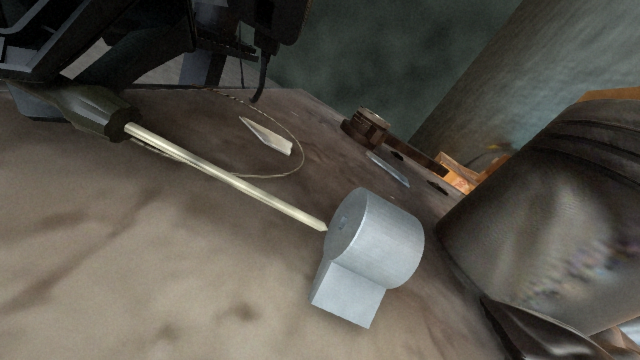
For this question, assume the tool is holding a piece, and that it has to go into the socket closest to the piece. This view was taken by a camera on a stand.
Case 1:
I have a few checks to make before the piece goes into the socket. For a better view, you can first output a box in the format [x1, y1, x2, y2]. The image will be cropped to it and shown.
[270, 180, 380, 290]
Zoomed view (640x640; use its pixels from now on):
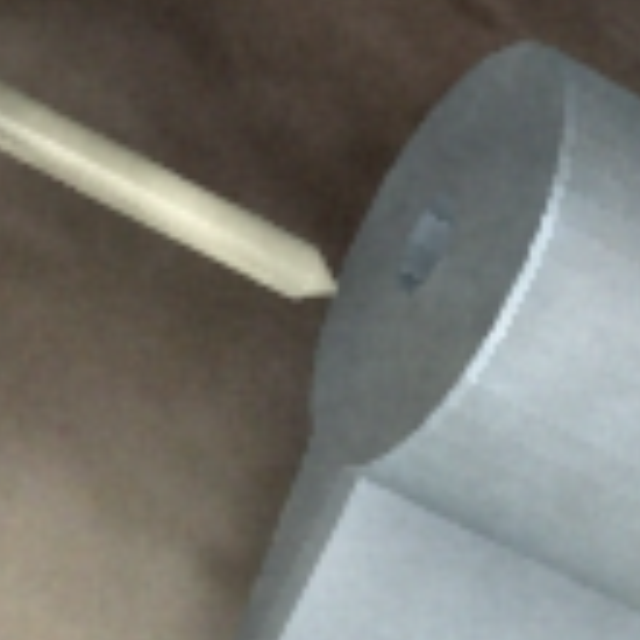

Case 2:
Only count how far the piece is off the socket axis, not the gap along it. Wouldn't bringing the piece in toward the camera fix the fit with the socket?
Yes

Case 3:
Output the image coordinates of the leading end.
(340, 291)

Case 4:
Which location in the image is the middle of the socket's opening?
(426, 242)

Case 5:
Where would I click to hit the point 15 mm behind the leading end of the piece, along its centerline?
(149, 193)

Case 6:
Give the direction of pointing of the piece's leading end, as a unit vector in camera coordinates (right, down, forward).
[0.86, 0.48, 0.17]

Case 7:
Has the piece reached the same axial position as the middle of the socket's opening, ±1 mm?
No

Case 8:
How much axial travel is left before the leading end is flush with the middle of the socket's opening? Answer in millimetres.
2.8 mm

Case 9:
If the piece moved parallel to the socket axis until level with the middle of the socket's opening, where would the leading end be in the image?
(374, 309)
